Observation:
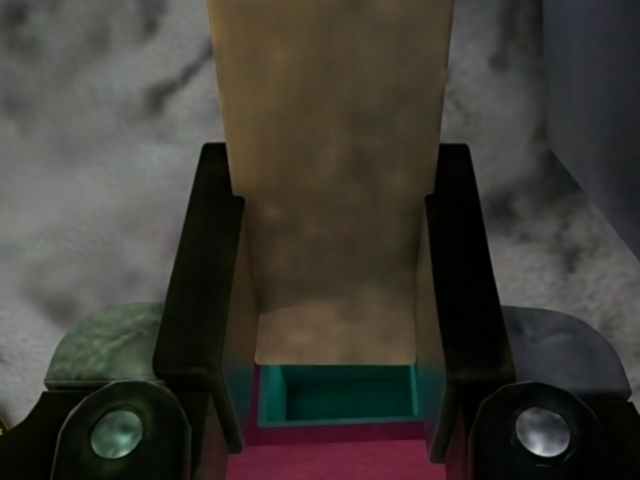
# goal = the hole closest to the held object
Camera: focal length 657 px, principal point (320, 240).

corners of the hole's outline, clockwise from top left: (270, 338), (410, 330), (418, 415), (266, 421)
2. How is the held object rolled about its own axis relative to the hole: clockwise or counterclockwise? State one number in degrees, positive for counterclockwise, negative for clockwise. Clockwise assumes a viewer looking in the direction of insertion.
-0.6
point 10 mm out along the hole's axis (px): (336, 349)
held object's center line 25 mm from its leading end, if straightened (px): (319, 238)
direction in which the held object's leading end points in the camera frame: [0.02, 0.76, 0.65]
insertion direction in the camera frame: [0.11, 0.61, 0.78]
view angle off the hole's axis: 26.8°
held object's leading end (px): (335, 331)
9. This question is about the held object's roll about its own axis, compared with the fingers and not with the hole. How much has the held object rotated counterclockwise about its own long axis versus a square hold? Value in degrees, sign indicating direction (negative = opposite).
0.2
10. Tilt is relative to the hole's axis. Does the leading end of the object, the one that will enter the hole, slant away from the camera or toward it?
toward
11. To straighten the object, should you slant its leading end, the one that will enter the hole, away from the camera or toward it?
away
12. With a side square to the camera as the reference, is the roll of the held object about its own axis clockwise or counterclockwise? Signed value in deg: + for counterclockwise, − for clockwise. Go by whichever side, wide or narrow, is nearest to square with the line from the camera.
-0.9
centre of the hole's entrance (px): (341, 374)
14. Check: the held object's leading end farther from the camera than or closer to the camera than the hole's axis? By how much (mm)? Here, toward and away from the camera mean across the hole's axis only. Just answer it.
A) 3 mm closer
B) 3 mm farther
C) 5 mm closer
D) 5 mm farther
A
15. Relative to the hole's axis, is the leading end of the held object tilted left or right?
left
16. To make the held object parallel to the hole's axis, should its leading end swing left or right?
right
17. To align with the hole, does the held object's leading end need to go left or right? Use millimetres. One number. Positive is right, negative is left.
0
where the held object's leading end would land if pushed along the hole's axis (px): (344, 386)
